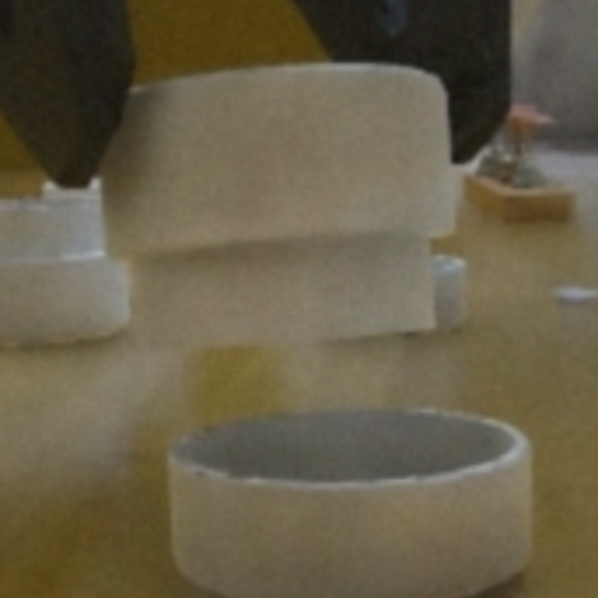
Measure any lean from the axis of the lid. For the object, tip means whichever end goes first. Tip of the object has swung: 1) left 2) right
2
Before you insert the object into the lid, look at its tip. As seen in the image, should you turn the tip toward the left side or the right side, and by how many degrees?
The left side, 2 degrees
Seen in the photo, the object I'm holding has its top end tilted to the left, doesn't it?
Yes
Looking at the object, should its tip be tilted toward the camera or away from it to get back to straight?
away
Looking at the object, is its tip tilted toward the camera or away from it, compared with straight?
toward
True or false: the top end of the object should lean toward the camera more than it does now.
True
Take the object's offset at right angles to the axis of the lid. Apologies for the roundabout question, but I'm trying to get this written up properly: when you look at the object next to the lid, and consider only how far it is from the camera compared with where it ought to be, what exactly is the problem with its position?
It's too far from the camera
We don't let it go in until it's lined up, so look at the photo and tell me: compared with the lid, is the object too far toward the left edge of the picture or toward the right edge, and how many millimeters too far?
Toward the left edge, 6 mm
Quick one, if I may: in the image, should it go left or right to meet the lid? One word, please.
right
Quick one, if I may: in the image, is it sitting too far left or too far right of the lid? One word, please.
left
